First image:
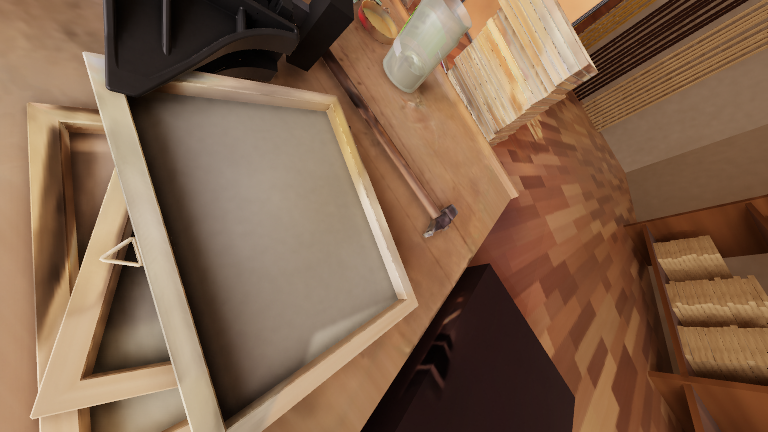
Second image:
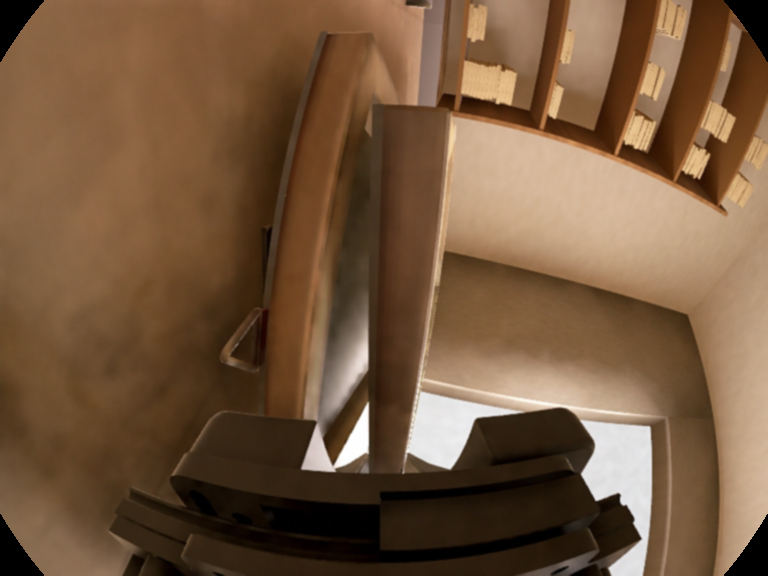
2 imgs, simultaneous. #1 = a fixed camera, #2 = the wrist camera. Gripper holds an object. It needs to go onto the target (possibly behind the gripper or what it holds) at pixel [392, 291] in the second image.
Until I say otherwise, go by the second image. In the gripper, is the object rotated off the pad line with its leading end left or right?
left
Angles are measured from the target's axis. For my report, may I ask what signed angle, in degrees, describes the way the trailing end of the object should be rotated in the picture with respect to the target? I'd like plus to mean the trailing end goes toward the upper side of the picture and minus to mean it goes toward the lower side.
-4°
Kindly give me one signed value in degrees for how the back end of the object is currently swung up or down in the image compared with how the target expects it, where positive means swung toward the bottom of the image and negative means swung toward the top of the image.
-4°
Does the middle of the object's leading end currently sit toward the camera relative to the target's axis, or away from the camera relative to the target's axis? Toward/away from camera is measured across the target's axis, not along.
away
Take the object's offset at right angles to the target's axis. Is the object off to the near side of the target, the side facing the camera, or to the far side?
far
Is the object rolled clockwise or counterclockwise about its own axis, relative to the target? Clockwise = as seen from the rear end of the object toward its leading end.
counterclockwise
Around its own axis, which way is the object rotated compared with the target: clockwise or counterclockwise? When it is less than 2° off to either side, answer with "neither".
counterclockwise
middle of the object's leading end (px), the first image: (281, 220)
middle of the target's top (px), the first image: (262, 206)
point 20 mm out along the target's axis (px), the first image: (267, 196)
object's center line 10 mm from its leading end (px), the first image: (285, 216)
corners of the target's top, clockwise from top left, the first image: (152, 51), (351, 125), (362, 347), (25, 423)
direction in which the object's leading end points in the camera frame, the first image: [-0.62, 0.31, 0.72]
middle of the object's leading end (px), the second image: (417, 272)
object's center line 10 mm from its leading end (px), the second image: (433, 274)
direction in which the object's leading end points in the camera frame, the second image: [-0.97, -0.14, 0.18]
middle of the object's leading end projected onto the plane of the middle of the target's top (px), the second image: (400, 268)
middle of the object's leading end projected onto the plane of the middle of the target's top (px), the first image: (278, 224)
